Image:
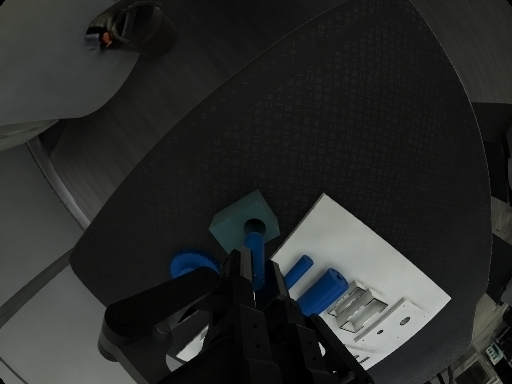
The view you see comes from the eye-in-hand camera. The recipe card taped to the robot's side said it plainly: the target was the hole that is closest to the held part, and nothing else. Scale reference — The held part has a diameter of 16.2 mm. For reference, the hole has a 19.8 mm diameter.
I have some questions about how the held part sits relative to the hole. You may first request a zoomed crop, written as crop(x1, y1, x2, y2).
crop(210, 180, 310, 280)
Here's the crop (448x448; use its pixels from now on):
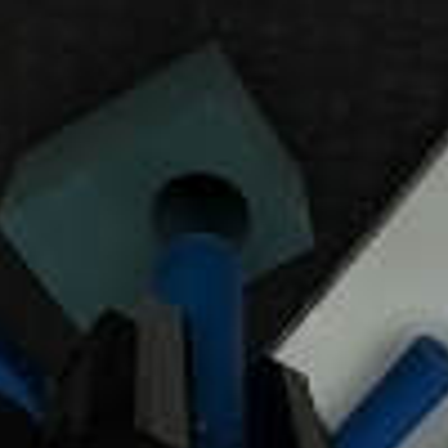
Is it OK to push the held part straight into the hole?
No. Swing the held part's rear end 6° toward the viewer, pivoting on its leading end. Shift the held part 4 mm toward the viewer. Then guide it straight in.
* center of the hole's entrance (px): (199, 218)
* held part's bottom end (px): (198, 267)
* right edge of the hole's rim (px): (250, 220)
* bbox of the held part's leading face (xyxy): [154, 231, 241, 301]
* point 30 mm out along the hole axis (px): (196, 300)
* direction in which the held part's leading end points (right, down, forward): [0.02, -0.40, 0.92]
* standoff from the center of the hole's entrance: 12 mm
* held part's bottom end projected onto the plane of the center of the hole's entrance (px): (199, 236)
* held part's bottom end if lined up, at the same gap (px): (198, 248)
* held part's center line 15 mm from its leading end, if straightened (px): (196, 310)
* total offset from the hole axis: 4 mm
